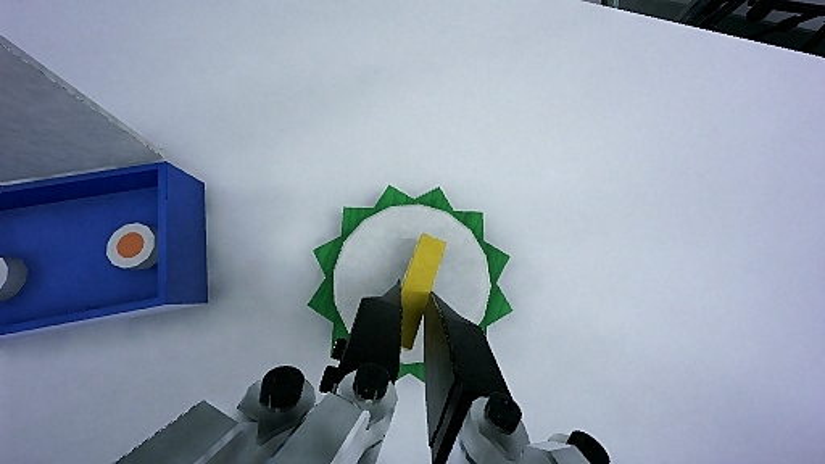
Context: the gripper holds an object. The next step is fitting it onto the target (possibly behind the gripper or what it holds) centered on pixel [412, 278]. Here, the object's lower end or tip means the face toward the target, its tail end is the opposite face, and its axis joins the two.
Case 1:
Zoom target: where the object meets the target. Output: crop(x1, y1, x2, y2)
crop(190, 100, 520, 430)
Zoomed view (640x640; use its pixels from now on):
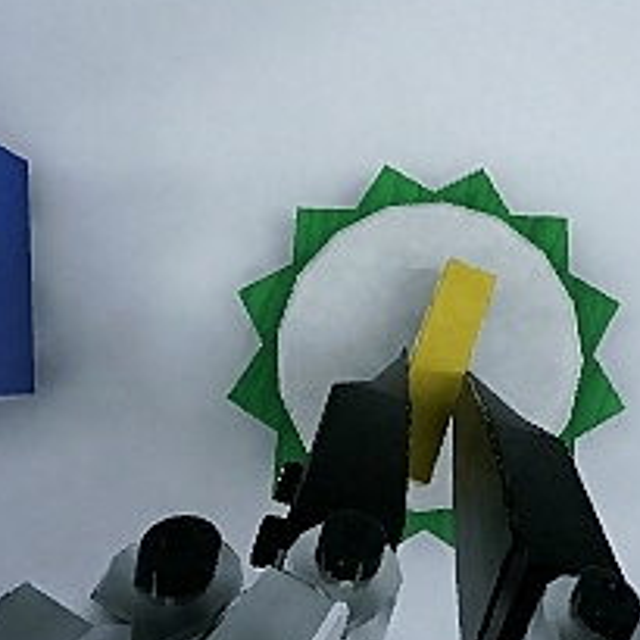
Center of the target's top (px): (430, 345)
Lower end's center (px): (431, 371)
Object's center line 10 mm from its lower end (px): (441, 361)
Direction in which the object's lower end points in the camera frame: [-0.18, 0.40, 0.90]
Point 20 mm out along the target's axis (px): (433, 339)
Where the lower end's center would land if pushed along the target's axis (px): (429, 373)
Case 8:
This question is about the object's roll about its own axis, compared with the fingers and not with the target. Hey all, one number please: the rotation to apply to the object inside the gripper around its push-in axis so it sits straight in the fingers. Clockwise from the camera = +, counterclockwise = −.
-8°
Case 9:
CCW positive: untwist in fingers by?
+8°
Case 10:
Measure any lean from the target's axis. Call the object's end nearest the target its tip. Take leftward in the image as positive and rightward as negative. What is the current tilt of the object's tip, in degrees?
9°
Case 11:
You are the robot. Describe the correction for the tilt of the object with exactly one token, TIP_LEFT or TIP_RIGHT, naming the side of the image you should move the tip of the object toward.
TIP_RIGHT
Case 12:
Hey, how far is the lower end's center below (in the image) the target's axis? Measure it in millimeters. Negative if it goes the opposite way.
7
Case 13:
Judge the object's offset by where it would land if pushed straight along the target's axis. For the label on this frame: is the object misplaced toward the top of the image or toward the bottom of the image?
Bottom
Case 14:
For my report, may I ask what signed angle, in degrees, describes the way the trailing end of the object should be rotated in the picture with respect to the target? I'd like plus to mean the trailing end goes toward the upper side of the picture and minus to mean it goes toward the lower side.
-11°
